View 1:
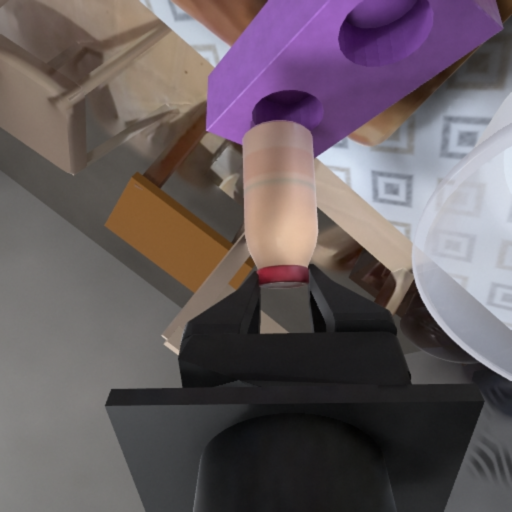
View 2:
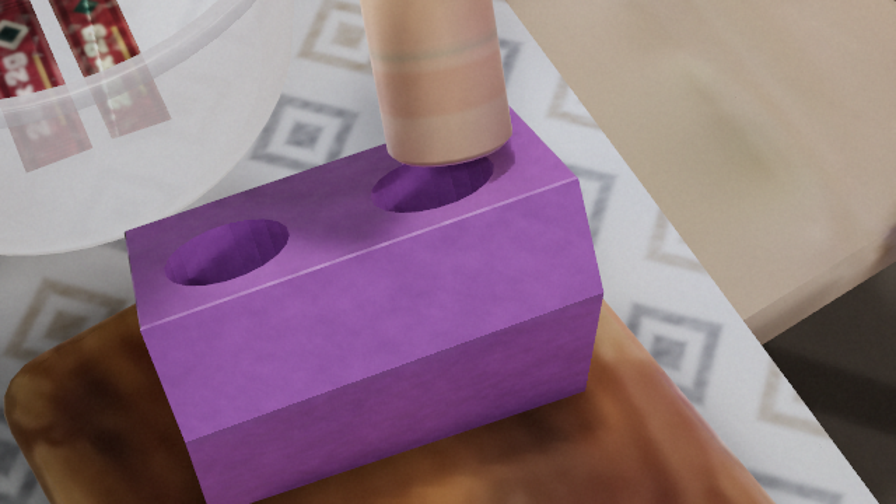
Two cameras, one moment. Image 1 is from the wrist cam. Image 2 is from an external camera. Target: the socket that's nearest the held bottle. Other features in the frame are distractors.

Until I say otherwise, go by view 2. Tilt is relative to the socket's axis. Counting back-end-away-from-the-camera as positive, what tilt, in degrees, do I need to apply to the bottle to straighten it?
-7 degrees

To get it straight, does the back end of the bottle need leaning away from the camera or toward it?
Toward the camera

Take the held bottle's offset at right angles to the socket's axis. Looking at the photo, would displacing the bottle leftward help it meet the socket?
Yes

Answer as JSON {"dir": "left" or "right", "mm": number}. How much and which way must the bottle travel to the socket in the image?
{"dir": "left", "mm": 8.1}

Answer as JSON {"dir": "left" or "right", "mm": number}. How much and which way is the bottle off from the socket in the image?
{"dir": "right", "mm": 8.1}

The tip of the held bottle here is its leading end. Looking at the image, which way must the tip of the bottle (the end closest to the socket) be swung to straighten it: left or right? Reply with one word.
right

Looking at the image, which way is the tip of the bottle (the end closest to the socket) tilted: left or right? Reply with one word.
left
